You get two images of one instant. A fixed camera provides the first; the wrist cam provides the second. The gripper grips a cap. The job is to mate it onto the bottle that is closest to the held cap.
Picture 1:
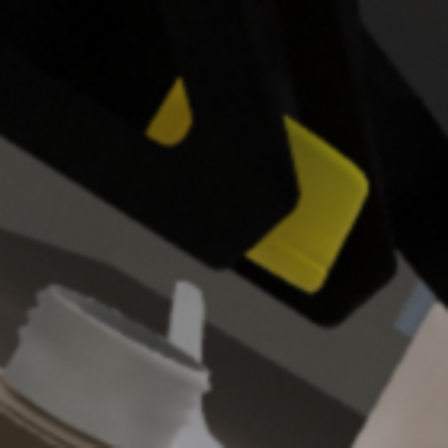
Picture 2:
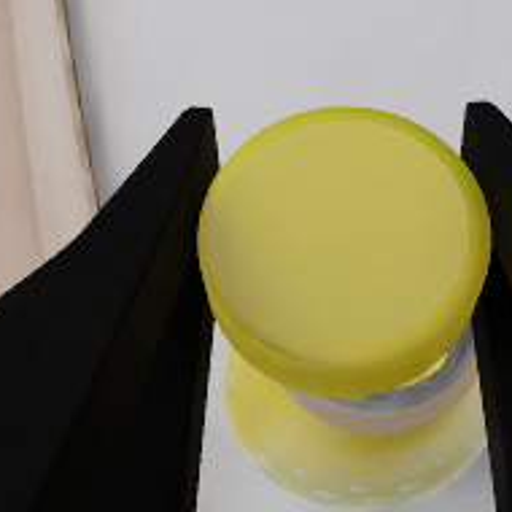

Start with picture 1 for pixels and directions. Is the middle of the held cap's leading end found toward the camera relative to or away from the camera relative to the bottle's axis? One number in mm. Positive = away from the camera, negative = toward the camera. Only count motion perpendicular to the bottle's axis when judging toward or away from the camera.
3.2
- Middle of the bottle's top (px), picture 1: (131, 329)
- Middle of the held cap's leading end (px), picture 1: (220, 237)
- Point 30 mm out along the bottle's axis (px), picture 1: (232, 135)
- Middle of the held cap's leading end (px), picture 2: (342, 272)
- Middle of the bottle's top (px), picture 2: (383, 313)
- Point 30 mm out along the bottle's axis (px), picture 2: (397, 262)
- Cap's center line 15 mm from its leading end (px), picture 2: (344, 236)
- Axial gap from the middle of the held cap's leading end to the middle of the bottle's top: 17.4 mm
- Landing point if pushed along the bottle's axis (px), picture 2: (341, 300)
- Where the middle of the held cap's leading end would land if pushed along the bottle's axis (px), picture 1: (163, 344)
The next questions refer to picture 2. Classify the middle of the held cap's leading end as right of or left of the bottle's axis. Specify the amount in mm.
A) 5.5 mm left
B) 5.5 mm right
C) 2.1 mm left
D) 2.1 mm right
A
